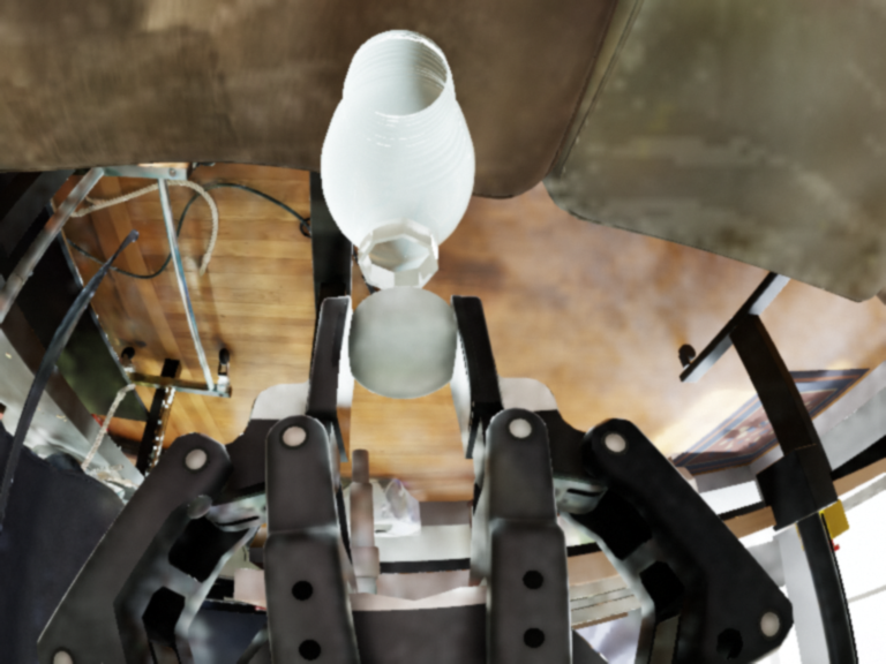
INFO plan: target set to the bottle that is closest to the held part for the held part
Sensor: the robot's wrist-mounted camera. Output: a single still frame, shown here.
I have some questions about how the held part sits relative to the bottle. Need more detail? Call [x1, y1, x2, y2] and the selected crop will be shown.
[260, 150, 520, 410]
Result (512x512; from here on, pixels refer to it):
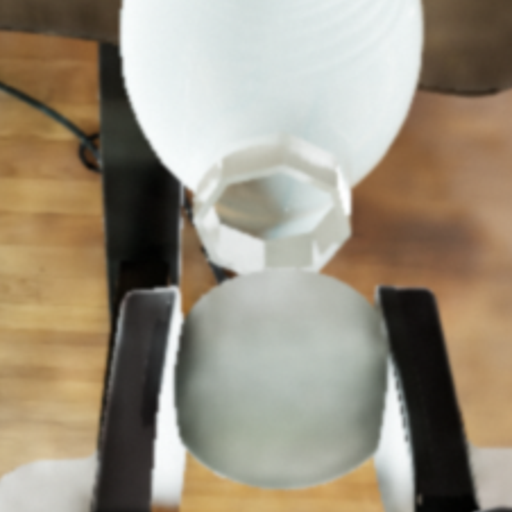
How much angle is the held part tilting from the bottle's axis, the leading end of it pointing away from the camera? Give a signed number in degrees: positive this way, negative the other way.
13
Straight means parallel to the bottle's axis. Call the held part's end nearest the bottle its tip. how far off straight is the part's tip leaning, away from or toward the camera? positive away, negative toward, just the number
+13°
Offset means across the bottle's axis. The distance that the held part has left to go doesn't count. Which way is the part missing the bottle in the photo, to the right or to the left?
It's missing it to the right.
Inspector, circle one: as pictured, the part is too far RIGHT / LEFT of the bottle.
Right
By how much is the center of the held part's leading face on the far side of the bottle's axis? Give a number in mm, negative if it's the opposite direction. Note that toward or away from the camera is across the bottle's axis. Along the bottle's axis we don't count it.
1.7
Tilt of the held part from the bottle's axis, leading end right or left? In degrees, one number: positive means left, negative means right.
-1
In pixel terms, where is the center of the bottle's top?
(272, 227)
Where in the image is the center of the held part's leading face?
(282, 357)
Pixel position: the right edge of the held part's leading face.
(389, 354)
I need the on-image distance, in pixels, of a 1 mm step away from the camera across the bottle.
4.7
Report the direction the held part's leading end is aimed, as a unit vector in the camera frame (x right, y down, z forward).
[-0.09, -0.62, 0.78]
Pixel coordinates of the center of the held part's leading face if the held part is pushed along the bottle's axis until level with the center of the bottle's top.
(277, 235)
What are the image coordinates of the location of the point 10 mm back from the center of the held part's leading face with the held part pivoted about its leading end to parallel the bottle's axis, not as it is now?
(285, 418)
